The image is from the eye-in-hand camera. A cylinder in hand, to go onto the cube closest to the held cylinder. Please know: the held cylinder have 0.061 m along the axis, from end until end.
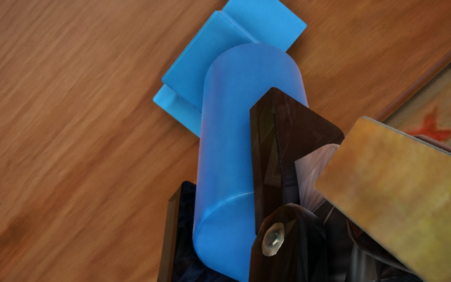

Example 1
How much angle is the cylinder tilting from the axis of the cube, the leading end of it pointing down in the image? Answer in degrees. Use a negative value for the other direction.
-23
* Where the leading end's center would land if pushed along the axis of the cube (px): (253, 82)
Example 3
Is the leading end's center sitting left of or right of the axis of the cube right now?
Right
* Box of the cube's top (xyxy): [159, 8, 289, 139]
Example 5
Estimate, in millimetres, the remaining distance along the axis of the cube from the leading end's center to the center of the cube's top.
Can't tell exactly when looking along the axis: about 0 to 16 mm. A look from the side would help.
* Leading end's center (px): (252, 86)
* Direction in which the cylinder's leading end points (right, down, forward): [0.01, -0.62, 0.78]
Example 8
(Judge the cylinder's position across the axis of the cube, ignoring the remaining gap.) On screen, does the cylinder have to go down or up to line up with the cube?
Up
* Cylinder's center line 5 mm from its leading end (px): (253, 95)
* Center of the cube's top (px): (223, 76)
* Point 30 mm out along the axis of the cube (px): (215, 92)
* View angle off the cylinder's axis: 32°
